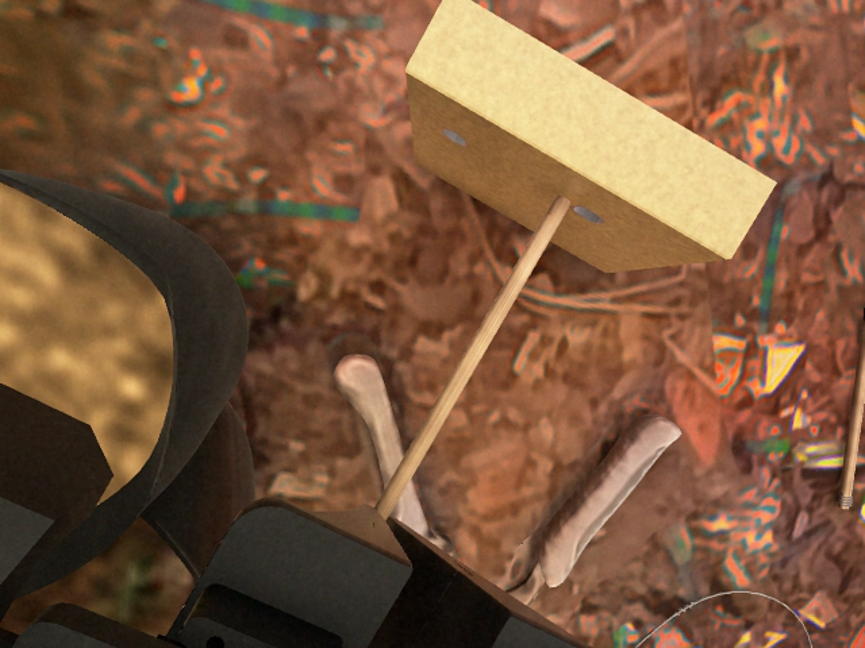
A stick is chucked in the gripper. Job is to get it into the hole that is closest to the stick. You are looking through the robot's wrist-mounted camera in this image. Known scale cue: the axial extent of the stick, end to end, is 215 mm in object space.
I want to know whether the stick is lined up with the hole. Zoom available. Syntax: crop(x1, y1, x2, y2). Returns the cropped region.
crop(490, 130, 630, 270)
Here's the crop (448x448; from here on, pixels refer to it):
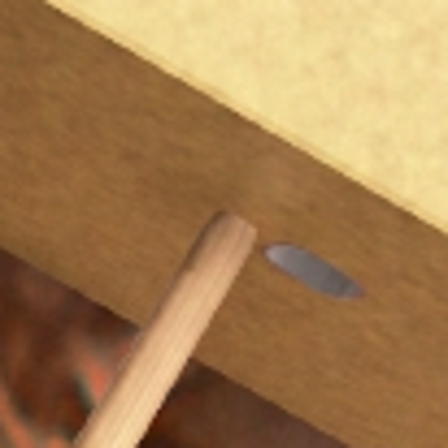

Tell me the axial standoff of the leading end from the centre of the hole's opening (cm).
0.09 cm

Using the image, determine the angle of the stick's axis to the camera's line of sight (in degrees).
68.7°

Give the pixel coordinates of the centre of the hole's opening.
(312, 271)

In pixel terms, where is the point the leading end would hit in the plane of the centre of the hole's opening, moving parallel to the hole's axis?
(240, 214)

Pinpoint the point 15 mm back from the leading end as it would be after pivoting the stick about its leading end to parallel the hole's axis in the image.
(158, 357)

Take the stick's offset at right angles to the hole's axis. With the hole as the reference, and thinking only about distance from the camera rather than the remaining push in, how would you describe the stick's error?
Closer to the camera than the target

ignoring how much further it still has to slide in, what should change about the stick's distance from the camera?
make it farther

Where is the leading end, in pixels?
(235, 223)

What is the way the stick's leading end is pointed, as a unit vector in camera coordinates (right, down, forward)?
[0.50, -0.86, 0.01]

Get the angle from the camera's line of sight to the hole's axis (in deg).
72.8°

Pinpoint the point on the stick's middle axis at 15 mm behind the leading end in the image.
(158, 354)
